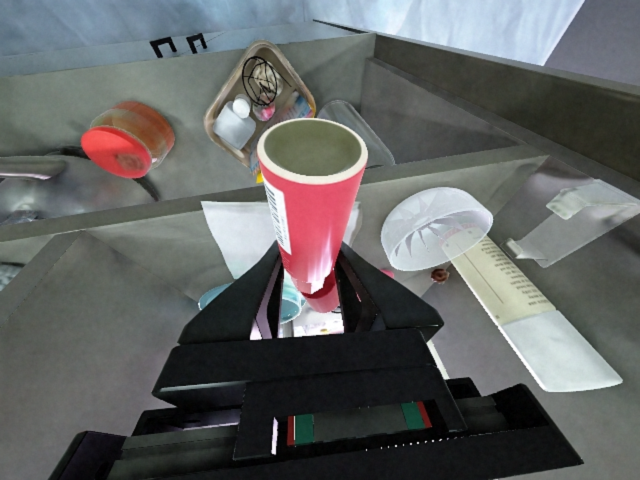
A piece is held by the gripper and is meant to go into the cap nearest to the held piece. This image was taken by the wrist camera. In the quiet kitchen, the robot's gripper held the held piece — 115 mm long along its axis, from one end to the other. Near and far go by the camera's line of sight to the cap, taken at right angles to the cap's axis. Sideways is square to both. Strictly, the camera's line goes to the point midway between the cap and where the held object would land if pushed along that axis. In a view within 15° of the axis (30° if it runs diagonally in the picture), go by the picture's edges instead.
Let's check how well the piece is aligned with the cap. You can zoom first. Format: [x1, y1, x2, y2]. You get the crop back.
[220, 180, 360, 320]
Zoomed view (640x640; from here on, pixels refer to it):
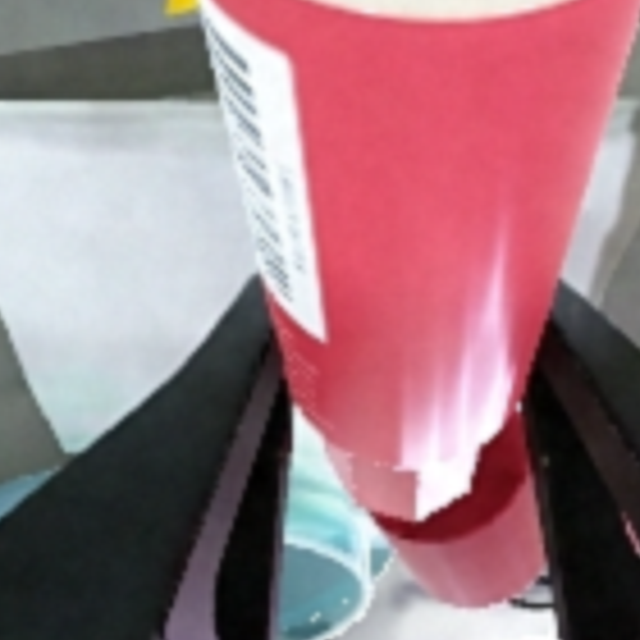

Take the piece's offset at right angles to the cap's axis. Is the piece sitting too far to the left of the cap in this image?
Yes

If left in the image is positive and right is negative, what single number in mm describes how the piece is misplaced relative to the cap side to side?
+5.1 mm

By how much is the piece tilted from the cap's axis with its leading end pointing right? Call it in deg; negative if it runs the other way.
-11

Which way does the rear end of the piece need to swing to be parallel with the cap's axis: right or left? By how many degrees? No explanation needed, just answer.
left, 11°

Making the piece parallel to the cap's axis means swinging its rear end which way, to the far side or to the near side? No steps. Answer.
far side

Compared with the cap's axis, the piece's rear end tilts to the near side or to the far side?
near side

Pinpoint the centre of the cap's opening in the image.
(441, 455)

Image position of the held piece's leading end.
(404, 444)

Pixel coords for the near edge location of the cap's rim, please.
(478, 526)

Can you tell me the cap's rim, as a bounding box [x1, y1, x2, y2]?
[359, 382, 525, 537]

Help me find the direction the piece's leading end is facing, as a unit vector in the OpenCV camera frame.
[-0.06, 0.54, 0.84]

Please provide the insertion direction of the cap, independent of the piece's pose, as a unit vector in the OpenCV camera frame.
[0.21, 0.62, 0.75]

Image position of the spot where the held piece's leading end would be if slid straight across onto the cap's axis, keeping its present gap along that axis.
(434, 441)

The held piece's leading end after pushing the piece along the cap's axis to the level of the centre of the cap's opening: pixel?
(412, 458)

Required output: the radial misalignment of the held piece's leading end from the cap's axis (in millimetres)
5.5 mm
